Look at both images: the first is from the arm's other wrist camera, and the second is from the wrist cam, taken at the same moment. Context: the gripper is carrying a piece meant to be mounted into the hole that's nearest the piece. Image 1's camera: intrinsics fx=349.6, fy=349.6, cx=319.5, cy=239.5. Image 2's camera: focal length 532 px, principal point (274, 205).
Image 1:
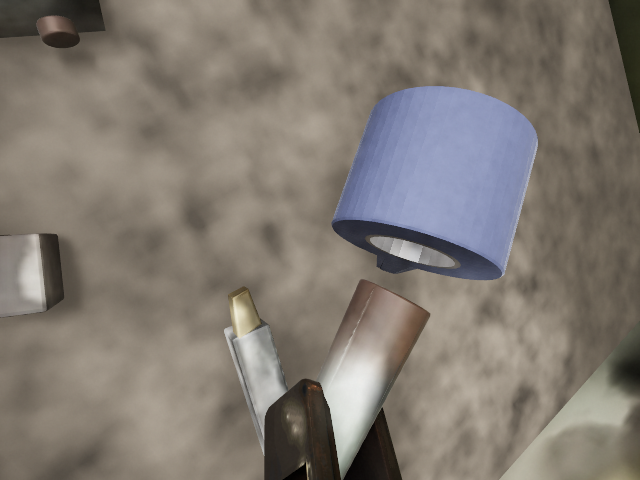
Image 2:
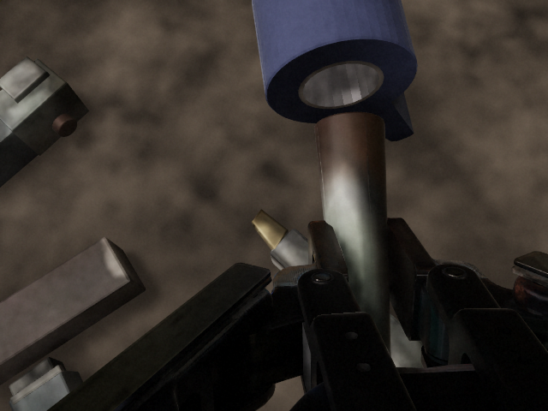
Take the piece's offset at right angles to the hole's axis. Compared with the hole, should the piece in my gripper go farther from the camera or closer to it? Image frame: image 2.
It should go closer to the camera.

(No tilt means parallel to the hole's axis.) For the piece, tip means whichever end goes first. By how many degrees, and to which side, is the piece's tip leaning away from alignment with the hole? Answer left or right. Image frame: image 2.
7 degrees, right

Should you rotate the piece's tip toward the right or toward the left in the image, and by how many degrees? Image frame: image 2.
Toward the left, 7°

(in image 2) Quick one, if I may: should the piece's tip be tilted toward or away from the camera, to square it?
Away

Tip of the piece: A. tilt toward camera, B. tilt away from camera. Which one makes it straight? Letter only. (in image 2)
B

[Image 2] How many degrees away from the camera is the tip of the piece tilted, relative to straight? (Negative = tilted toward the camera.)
-5°
